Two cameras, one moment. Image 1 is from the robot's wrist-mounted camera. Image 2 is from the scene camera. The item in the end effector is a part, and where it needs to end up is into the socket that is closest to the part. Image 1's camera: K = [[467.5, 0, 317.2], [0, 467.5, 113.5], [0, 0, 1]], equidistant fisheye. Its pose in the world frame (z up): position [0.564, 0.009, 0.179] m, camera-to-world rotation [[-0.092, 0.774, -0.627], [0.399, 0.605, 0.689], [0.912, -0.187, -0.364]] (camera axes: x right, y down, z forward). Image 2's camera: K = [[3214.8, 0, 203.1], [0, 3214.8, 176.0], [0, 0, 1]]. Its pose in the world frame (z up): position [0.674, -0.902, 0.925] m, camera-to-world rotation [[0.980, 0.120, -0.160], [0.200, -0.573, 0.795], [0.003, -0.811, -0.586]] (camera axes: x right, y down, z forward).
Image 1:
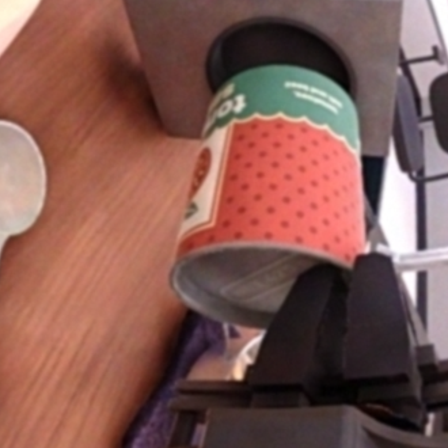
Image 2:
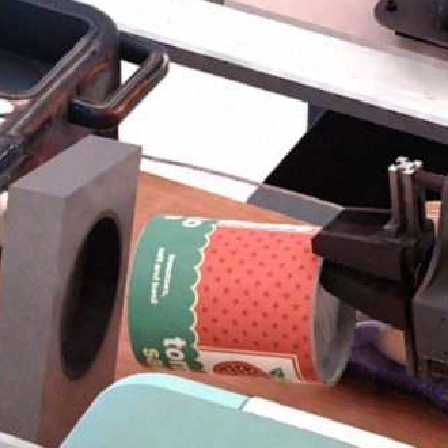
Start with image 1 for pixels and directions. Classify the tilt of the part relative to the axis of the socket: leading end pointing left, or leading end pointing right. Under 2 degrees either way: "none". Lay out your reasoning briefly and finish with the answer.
Leading end at (282, 123)
50 mm back along its center line: (274, 219)
If it were straight, that would be at (256, 218)
The difference has a component of 17.4 px right
At about 2.73 px/mm, that's 17.4 / 2.73 = 6.4 mm
Its tail end leans asin(6.4 / 50) = 7° that way, so its leading end points left
So: left

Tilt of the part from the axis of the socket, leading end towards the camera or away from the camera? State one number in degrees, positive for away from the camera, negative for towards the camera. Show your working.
Leading end at (282, 123)
50 mm back along its center line: (274, 219)
If it were straight, that would be at (256, 218)
The difference has a component of 3.2 px towards the camera
At about 1.44 px/mm, that's 3.2 / 1.44 = 2.2 mm
Its tail end leans asin(2.2 / 50) = 3° that way, so its leading end points away from the camera
So: 3

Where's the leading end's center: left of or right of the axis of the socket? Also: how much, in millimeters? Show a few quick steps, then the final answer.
Leading end at (282, 123), socket at (279, 82)
Gap along the axis ≈ 26.1 mm
Pushed straight in, it lands at (293, 85)
Its miss has a component of 14.9 px right
Scale that way ≈ 2.1 px/mm
Offset = 14.9 / 2.1 = 7.1 mm
So: 7.1 mm right
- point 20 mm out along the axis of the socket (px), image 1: (269, 111)
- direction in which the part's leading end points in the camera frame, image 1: [0.01, -0.68, 0.73]
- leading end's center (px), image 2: (152, 291)
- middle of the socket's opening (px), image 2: (91, 294)
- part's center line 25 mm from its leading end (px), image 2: (208, 296)
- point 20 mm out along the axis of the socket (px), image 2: (135, 304)
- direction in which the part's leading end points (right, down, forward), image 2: [-0.95, -0.07, 0.31]
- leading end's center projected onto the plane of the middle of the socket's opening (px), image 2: (94, 278)

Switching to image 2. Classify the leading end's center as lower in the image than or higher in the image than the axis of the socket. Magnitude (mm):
7.1 mm higher
